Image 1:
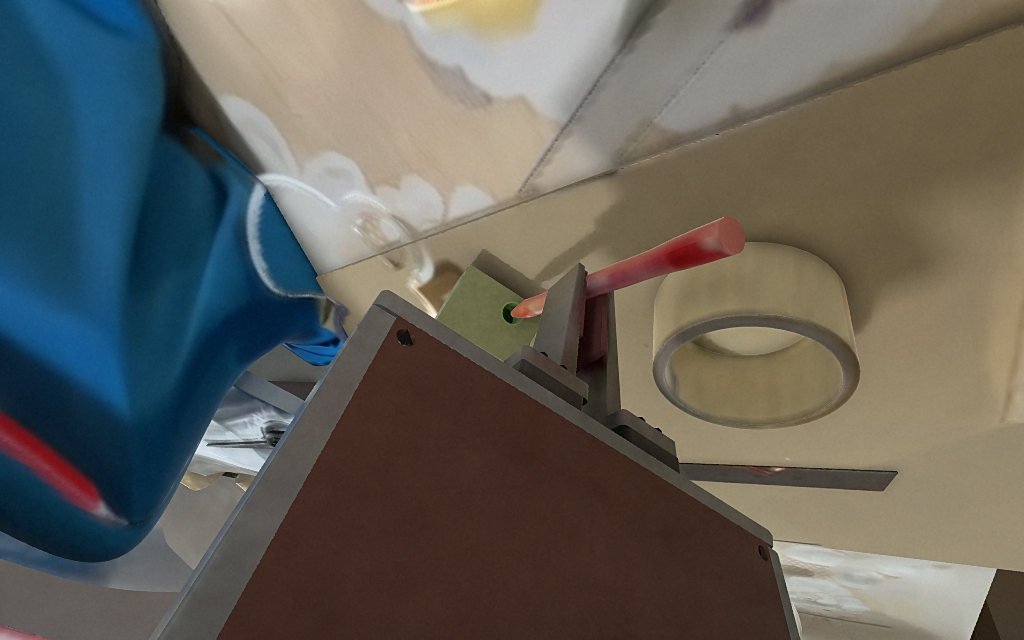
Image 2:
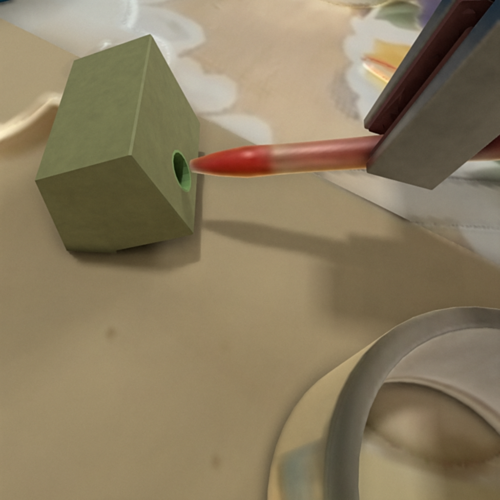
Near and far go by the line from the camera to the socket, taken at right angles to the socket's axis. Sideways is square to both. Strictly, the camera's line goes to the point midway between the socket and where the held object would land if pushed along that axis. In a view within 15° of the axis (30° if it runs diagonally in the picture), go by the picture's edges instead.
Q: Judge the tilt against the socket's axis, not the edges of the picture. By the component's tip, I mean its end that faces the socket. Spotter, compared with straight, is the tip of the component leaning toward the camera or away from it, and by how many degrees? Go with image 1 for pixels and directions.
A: Toward the camera, 8°
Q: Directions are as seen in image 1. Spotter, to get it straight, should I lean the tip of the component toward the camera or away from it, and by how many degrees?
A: Away from the camera, 8°
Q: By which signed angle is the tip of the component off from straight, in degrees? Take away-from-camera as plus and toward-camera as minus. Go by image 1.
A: -8°
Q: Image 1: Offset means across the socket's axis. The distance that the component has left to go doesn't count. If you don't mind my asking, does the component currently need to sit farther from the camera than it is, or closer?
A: farther
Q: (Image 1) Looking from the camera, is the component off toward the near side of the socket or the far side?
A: Near side
